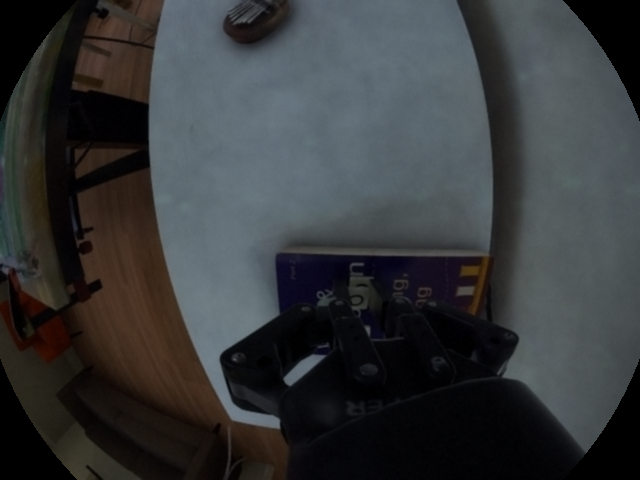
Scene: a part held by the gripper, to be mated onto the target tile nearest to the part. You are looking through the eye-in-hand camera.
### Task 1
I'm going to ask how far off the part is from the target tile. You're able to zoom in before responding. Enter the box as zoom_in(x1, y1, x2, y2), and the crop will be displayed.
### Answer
zoom_in(290, 260, 390, 360)
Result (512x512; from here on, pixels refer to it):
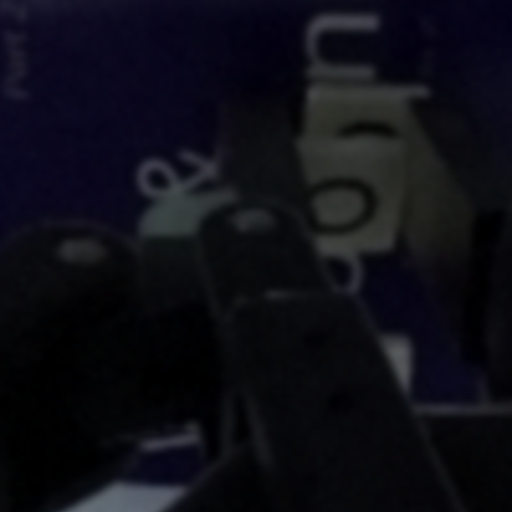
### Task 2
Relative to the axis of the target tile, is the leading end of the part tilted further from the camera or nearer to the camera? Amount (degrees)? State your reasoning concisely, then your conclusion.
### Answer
If it were straight, the part would be seen about 29° from end-on
It's seen about 40° from end-on
Its back end leans 40 - 29 = 11° further from the camera, so its leading end points nearer to the camera
Answer: Nearer, 11°
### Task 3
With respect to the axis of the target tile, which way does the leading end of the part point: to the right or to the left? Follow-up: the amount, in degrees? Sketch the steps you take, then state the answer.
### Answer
Leading end at (333, 188)
10 mm back along its center line: (342, 232)
If it were straight, that would be at (336, 222)
The difference has a component of 5.4 px to the right
At about 7.15 px/mm, that's 5.4 / 7.15 = 0.8 mm
Its back end leans asin(0.8 / 10) = 5° that way, so its leading end points to the left
Answer: Left, 5°
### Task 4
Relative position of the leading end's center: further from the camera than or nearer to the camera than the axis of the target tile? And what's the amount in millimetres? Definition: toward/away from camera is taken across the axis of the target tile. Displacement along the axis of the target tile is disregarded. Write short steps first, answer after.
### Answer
Leading end at (333, 188), target tile at (367, 152)
Gap along the axis ≈ 9.2 mm
Pushed straight on, it lands at (331, 159)
Its miss has a component of 3.6 px further from the camera
Scale that way ≈ 5.75 px/mm
Offset = 3.6 / 5.75 = 0.6 mm
Answer: Further, 0.6 mm
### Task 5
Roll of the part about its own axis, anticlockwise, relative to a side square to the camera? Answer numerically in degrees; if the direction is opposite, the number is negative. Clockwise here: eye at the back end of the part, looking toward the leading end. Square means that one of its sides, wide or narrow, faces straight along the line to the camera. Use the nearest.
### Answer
-15
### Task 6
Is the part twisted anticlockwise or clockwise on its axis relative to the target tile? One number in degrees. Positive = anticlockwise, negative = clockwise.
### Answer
-2
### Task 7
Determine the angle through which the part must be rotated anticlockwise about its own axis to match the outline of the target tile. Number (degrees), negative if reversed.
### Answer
+2
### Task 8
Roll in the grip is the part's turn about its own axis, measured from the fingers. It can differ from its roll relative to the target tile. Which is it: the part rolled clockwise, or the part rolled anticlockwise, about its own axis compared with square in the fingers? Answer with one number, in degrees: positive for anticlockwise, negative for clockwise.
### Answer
0
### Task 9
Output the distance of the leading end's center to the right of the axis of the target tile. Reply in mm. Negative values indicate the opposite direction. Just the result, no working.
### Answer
-5.6
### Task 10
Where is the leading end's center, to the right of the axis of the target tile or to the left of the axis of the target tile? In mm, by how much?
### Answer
Left, 5.6 mm
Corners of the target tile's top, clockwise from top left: (307, 93), (435, 95), (424, 207), (301, 205)
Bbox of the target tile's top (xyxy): [301, 93, 435, 207]
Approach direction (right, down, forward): [0.10, -0.25, 0.96]
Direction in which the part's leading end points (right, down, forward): [0.00, -0.42, 0.91]
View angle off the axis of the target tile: 27°
